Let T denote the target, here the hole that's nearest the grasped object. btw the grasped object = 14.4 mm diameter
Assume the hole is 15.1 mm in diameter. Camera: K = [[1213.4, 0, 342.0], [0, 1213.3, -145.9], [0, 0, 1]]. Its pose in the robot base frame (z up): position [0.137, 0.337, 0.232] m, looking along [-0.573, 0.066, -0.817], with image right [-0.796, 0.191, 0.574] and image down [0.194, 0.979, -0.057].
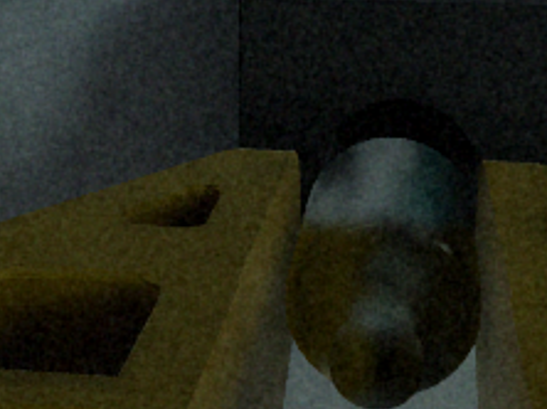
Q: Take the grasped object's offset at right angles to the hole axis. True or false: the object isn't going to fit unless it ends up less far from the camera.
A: False
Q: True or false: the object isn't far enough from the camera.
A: True
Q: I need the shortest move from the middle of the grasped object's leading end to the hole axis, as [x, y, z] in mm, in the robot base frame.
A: [0.3, 2.6, -0.2]
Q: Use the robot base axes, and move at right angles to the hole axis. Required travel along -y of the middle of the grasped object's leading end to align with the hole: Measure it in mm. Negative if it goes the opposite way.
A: -3
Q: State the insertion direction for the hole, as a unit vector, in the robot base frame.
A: [-0.64, 0.00, -0.76]
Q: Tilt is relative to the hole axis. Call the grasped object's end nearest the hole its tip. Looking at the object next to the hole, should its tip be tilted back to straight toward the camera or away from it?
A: Its tip should be tilted back away from the camera.
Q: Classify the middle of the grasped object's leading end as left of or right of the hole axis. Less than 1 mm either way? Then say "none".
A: none
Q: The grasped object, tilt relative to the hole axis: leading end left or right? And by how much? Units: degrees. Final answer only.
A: Right, 1 deg
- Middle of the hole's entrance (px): (400,173)
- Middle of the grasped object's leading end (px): (392,215)
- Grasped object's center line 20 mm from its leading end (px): (377,349)
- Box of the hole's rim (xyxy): [324, 99, 477, 247]
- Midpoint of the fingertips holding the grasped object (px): (387,210)
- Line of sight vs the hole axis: 19 deg
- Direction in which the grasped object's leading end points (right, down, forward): [0.09, -0.16, 0.98]
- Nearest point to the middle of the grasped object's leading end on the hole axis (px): (394,245)
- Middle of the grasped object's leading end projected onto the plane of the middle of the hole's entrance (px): (398,148)
